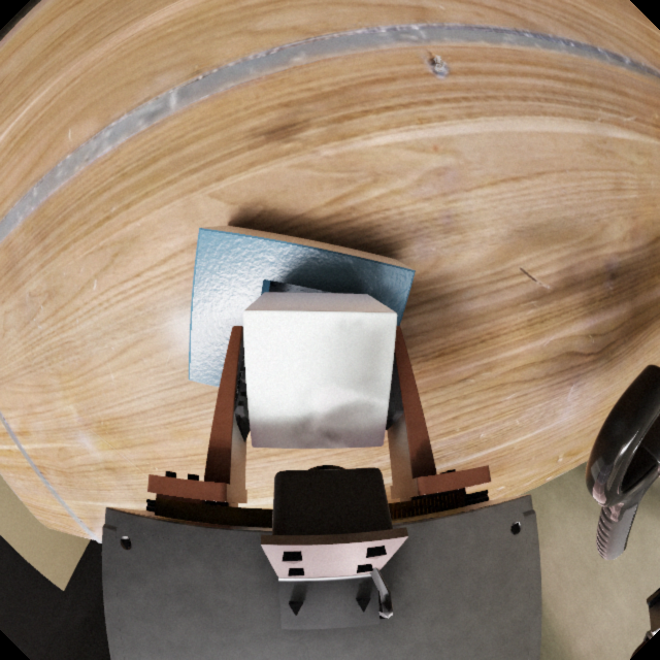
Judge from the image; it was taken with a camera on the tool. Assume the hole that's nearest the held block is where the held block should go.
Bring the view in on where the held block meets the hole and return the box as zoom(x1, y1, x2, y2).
zoom(200, 220, 440, 460)
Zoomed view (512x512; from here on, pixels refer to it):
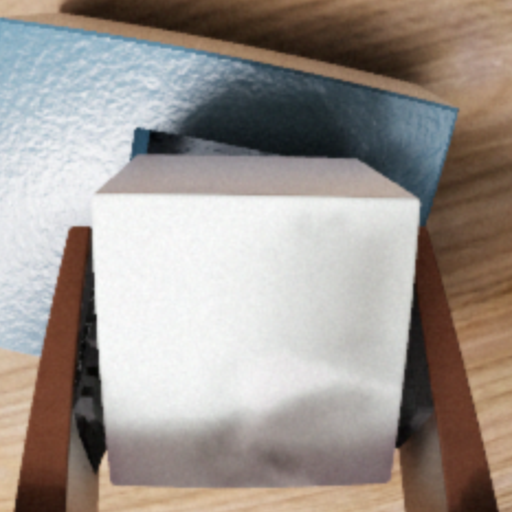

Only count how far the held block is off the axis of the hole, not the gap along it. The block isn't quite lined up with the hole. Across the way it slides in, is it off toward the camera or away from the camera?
toward

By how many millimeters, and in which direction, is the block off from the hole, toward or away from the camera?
1.4 mm toward the camera

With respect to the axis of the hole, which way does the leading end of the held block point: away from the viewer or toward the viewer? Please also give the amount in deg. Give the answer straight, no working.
7° away

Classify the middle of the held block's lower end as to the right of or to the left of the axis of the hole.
right

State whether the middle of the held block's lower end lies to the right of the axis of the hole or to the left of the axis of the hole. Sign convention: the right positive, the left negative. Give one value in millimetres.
+4.8

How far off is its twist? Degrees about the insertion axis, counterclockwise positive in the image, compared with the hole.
+10
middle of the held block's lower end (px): (245, 268)
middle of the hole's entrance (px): (226, 258)
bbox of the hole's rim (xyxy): [106, 126, 362, 373]
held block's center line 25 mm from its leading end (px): (248, 303)
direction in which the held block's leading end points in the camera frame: [-0.08, -0.24, 0.97]
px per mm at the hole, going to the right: 4.0
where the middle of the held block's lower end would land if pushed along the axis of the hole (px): (245, 255)
